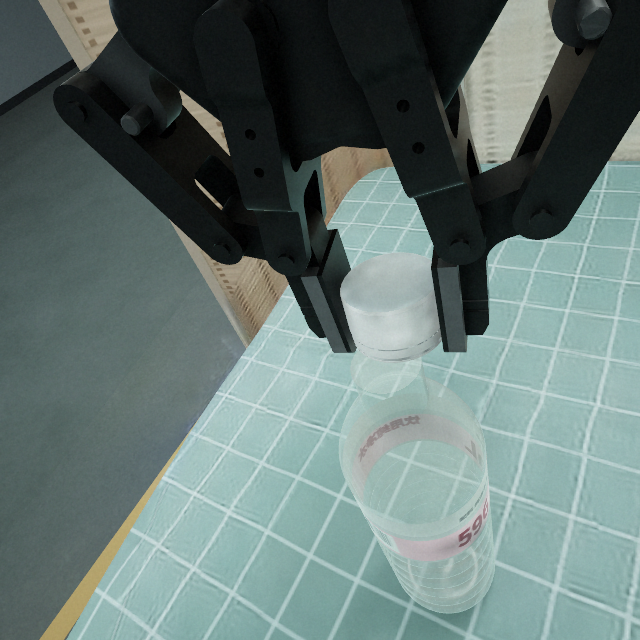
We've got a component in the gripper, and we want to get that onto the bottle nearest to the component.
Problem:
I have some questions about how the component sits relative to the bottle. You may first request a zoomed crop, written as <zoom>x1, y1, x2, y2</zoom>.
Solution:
<zoom>290, 250, 510, 470</zoom>
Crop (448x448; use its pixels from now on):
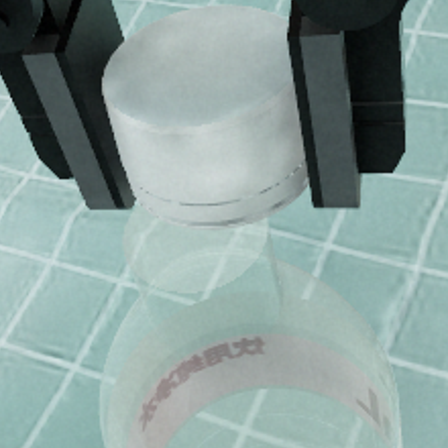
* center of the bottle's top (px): [193, 231]
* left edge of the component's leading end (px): [130, 184]
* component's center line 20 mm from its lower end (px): [200, 64]
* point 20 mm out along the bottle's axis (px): [171, 157]
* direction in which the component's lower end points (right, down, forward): [0.26, 0.75, 0.61]
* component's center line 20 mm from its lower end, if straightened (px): [200, 73]
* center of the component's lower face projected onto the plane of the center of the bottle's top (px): [239, 230]

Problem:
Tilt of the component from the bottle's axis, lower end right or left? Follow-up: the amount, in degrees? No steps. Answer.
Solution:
left, 1°

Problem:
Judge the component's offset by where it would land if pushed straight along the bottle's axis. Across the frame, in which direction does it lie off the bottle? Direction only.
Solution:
right

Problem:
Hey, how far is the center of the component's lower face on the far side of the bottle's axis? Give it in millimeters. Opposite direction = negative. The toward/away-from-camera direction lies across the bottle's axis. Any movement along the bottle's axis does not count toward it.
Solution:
-2.3

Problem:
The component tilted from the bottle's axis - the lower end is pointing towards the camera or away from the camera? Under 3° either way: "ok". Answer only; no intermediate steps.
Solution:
towards

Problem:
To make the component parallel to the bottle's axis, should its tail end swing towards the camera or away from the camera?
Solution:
towards
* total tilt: 6°
